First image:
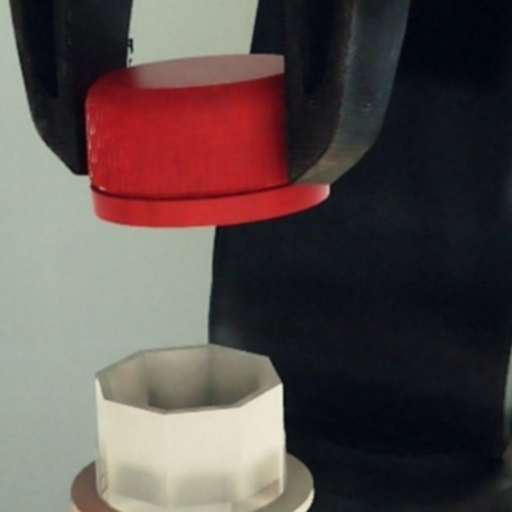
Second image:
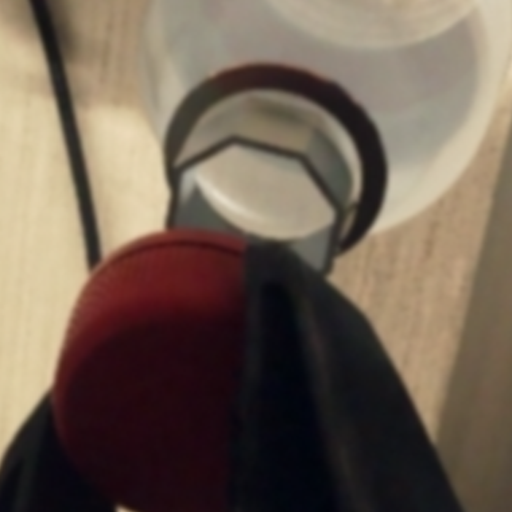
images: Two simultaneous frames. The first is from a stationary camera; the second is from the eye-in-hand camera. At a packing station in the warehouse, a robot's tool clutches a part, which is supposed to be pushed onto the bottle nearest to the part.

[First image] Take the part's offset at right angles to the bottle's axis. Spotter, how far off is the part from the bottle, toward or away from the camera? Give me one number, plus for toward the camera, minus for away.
+0.8 mm
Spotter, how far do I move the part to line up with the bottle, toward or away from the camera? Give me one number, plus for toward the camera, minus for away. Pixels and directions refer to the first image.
-0.8 mm
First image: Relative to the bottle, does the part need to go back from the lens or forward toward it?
Back from the lens, 0.8 mm.
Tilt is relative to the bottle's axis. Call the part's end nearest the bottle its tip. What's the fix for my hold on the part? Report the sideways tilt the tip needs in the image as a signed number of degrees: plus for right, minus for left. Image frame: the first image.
-3°
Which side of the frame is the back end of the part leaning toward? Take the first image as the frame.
Left
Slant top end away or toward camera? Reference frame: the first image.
toward
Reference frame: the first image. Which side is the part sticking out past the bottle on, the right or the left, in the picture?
right
